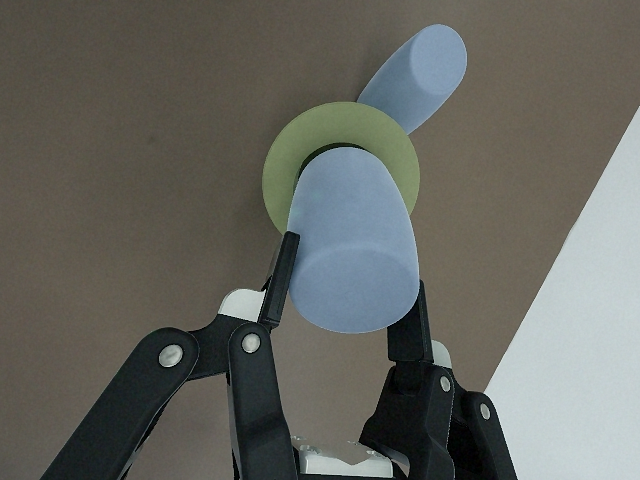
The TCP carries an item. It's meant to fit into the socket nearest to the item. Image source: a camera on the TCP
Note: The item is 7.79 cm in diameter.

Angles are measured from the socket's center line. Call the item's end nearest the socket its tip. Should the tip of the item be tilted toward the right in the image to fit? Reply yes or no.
no
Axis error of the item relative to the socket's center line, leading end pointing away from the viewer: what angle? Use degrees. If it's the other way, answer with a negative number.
-4.8
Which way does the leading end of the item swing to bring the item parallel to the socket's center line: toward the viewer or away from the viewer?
away
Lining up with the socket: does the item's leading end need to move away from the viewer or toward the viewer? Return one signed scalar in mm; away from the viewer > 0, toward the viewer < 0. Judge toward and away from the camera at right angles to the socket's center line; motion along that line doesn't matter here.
-2.4
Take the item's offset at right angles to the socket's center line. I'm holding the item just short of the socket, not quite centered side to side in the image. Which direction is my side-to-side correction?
Leftward.
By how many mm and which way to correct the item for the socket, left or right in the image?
2.4 mm left
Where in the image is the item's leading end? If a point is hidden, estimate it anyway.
(343, 198)
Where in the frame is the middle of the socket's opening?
(339, 193)
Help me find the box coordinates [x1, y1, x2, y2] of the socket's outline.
[293, 142, 387, 235]
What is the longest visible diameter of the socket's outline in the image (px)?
95 px
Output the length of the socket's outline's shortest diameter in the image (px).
92 px
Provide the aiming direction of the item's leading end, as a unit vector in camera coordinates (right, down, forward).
[0.06, -0.55, 0.84]
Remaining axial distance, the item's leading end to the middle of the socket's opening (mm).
Hard to tell at this size: about 0 to 12 mm. A closer look would settle it.
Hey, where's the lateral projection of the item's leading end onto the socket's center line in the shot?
(340, 196)
